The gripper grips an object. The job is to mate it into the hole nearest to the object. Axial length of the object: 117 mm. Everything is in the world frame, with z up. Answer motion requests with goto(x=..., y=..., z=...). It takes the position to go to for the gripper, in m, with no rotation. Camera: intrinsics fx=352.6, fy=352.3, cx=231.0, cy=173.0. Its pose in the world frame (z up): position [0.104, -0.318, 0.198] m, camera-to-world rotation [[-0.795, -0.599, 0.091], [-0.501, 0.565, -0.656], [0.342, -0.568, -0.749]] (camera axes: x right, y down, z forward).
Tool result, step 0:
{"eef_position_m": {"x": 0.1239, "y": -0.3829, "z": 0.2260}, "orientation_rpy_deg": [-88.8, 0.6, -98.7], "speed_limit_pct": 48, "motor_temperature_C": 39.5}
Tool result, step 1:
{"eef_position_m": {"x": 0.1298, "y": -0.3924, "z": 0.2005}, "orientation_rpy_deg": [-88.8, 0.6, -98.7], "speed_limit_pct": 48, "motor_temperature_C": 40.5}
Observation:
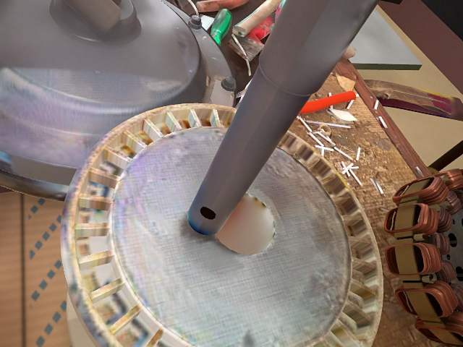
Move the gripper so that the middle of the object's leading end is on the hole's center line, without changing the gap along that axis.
goto(x=0.1181, y=-0.4021, z=0.2005)
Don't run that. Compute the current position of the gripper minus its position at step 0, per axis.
{"x": 0.0059, "y": -0.0095, "z": -0.0255}
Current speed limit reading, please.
48%
